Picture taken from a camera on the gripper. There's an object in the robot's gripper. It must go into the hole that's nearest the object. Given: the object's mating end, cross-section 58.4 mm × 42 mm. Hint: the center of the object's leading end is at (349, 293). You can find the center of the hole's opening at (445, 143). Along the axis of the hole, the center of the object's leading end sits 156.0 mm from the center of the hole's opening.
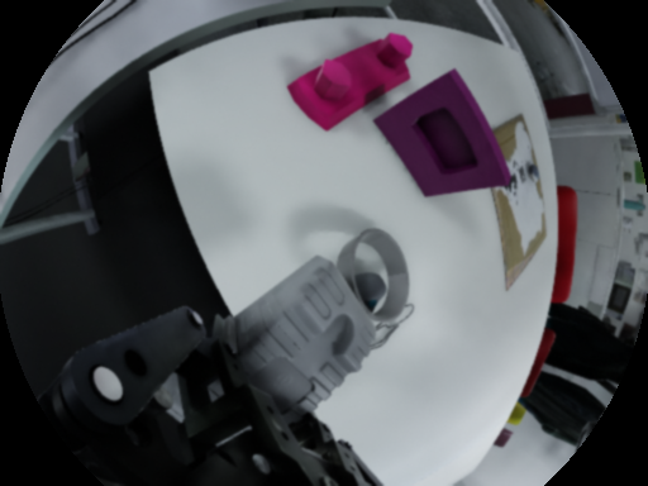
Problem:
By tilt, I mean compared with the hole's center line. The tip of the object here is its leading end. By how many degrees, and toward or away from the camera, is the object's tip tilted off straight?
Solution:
2 degrees, away from the camera.
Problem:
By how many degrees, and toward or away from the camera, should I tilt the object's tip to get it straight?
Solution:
2 degrees, toward the camera.
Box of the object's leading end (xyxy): [319, 254, 377, 327]
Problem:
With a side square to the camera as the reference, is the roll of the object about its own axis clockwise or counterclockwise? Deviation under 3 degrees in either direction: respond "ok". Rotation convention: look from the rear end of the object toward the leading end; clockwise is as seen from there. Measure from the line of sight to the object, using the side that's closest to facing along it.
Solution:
Clockwise
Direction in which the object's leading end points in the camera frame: [0.77, -0.58, 0.26]
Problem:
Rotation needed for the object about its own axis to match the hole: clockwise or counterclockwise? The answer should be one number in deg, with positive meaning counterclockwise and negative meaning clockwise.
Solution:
-1
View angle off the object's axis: 78 degrees
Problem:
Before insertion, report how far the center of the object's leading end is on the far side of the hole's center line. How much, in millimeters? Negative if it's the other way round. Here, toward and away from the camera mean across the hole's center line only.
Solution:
7.5
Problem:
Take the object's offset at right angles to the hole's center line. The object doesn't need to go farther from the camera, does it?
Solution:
No, it doesn't.
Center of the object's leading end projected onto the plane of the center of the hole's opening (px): (455, 159)
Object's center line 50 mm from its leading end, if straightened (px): (293, 352)
